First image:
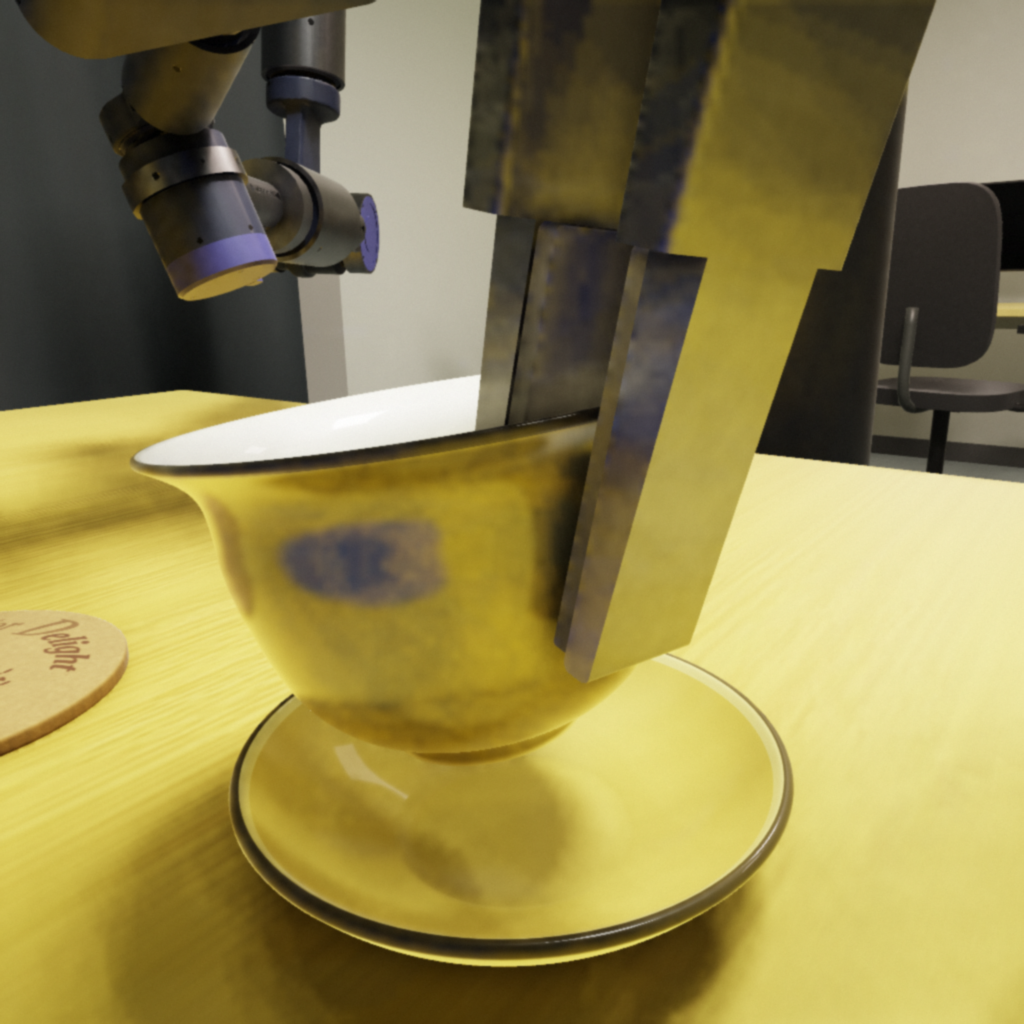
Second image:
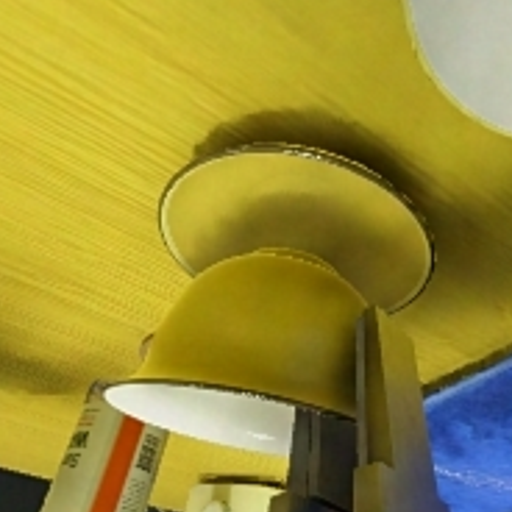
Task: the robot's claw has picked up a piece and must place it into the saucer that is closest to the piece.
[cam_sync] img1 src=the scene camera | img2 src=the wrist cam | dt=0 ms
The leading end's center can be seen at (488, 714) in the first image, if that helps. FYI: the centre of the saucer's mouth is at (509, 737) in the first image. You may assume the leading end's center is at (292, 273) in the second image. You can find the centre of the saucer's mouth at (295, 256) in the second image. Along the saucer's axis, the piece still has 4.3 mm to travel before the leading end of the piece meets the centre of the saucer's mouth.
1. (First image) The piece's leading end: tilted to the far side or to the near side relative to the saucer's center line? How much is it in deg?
2° to the near side
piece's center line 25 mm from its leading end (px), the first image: (465, 580)
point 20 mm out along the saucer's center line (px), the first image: (507, 633)
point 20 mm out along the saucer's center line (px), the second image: (285, 305)
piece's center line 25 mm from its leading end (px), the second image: (276, 339)
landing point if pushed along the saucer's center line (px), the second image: (294, 263)
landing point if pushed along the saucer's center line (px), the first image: (488, 736)

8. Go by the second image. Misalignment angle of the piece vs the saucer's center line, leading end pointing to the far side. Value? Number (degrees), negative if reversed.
-8

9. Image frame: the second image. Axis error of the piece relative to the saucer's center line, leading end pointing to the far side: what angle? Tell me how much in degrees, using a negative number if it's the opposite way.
-8
